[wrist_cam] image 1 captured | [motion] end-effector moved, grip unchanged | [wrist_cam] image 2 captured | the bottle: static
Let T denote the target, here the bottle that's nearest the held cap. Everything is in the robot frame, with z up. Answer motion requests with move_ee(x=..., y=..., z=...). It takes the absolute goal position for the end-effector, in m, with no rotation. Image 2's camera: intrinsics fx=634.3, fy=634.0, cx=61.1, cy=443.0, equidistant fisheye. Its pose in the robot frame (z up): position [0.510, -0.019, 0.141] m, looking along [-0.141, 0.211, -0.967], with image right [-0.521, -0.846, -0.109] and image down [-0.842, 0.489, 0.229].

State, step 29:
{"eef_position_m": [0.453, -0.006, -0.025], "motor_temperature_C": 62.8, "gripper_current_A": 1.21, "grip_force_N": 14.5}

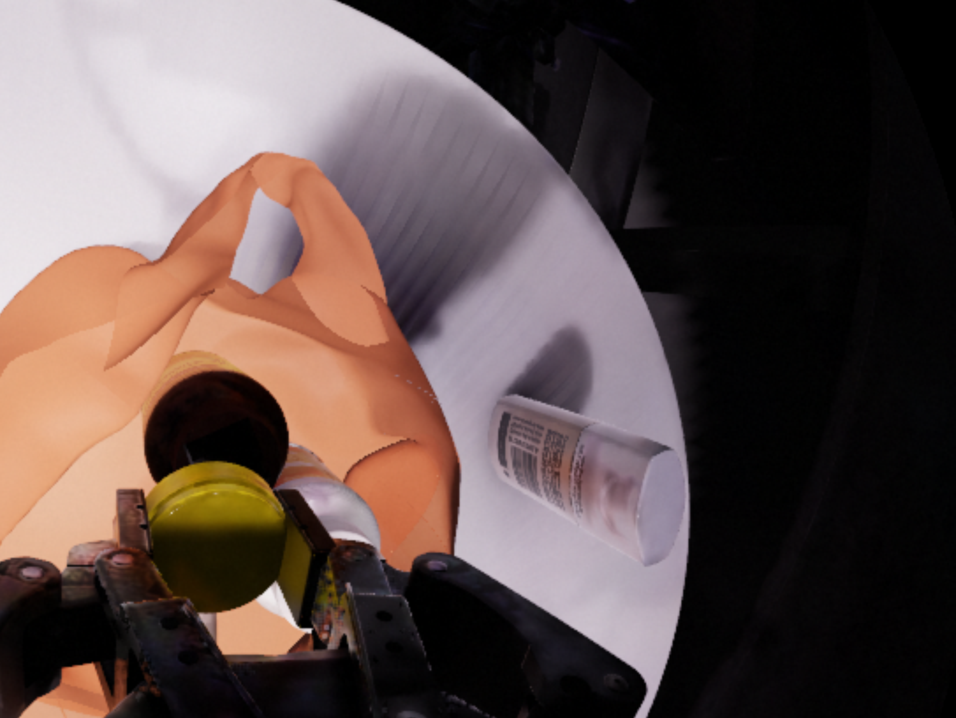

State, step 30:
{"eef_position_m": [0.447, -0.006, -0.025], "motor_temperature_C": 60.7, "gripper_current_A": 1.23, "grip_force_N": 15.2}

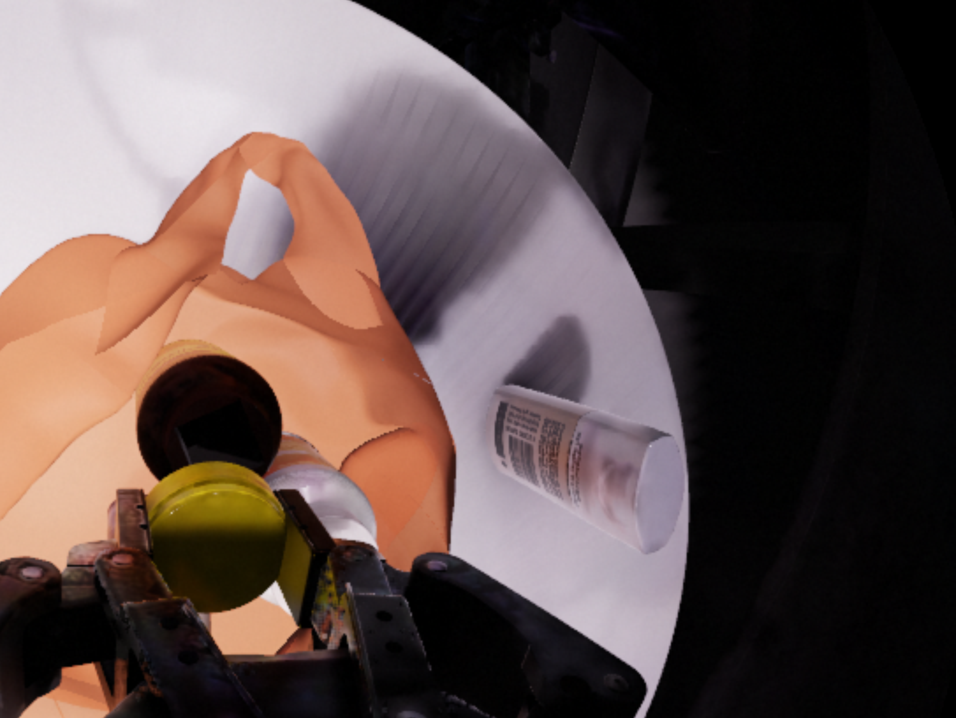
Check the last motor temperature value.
60.7 C

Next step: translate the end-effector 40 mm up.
move_ee(x=0.447, y=-0.006, z=0.015)
